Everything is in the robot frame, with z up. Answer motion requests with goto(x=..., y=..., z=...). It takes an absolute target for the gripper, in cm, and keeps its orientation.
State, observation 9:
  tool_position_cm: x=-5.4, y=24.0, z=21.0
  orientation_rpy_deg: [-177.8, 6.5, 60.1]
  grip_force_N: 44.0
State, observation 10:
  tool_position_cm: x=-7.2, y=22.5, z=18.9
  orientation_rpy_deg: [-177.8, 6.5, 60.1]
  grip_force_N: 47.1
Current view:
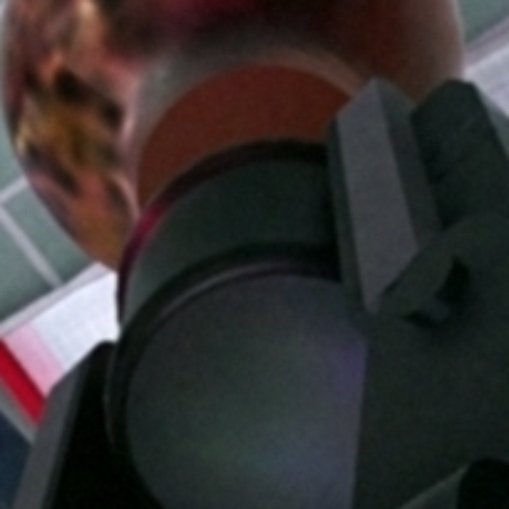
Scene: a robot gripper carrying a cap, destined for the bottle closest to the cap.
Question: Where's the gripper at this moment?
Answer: x=-7.2, y=22.5, z=18.9
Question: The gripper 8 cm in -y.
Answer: goto(x=-7.2, y=14.5, z=18.9)
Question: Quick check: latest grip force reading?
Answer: 47.1 N
